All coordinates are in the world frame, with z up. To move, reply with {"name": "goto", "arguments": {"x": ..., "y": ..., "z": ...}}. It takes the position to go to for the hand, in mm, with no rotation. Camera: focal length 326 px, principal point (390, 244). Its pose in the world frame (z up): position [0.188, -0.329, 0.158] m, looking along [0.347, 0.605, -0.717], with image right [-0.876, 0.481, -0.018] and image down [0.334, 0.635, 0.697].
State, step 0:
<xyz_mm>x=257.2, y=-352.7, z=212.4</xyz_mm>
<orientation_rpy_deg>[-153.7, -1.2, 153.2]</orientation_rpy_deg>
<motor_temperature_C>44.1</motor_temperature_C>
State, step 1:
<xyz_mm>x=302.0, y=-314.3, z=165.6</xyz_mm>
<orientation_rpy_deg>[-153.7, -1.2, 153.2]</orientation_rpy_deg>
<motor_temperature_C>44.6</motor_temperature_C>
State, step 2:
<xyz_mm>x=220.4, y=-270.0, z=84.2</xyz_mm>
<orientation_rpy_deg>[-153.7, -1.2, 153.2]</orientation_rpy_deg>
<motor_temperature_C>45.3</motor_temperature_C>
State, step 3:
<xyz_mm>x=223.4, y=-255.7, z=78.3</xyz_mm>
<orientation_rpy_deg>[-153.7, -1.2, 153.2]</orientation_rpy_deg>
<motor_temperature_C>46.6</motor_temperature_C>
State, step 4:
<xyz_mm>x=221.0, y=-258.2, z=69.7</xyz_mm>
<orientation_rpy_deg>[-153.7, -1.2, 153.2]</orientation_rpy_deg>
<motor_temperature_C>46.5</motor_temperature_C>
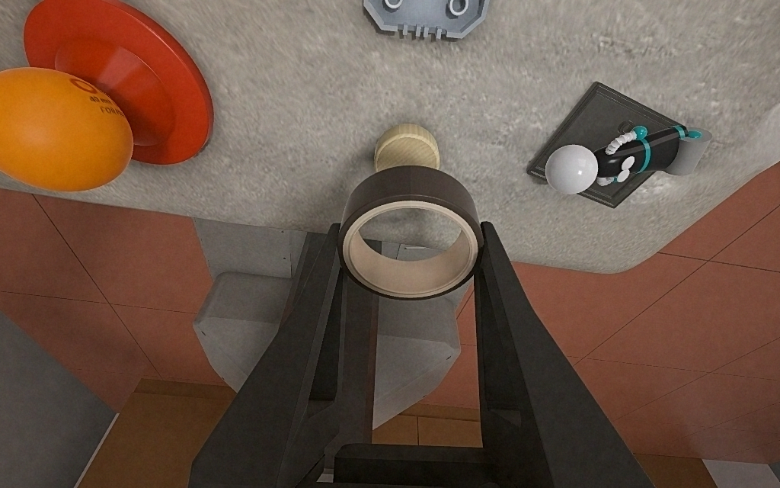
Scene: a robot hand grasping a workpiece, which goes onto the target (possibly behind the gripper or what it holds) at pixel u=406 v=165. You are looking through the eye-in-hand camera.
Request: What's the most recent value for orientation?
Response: [-153.7, -1.2, 153.2]
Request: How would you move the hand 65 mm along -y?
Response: {"name": "goto", "arguments": {"x": 221.0, "y": -323.2, "z": 69.7}}
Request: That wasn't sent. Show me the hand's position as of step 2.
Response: x=220.4, y=-270.0, z=84.2
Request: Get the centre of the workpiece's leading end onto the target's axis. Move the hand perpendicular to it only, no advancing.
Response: {"name": "goto", "arguments": {"x": 223.0, "y": -254.2, "z": 69.7}}
